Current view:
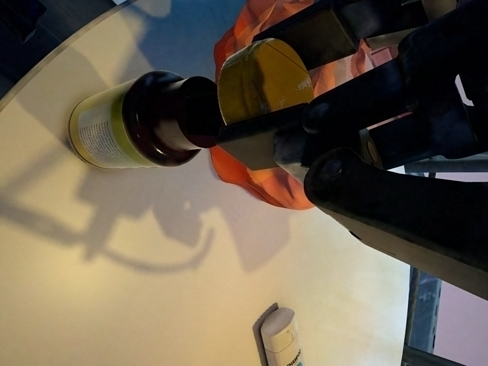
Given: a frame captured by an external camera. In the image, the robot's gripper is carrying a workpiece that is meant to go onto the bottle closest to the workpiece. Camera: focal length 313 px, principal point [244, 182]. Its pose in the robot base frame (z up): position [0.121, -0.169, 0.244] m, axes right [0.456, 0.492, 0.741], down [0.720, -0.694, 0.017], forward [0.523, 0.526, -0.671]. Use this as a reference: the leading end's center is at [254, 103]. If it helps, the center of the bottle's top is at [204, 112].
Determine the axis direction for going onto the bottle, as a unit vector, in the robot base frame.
[0.00, 0.00, -1.00]
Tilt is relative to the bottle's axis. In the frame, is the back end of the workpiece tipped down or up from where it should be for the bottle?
up
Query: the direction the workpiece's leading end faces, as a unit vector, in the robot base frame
[0.09, -0.04, -1.00]
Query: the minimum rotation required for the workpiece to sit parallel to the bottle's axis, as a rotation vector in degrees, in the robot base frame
[3, 5, 0]
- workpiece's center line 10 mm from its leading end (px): [274, 96]
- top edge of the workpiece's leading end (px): [241, 52]
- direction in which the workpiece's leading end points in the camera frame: [-0.72, 0.08, 0.69]
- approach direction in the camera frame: [-0.74, -0.02, 0.67]
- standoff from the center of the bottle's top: 30.1 mm
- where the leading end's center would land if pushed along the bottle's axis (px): [205, 113]
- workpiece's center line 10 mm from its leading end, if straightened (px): [275, 99]
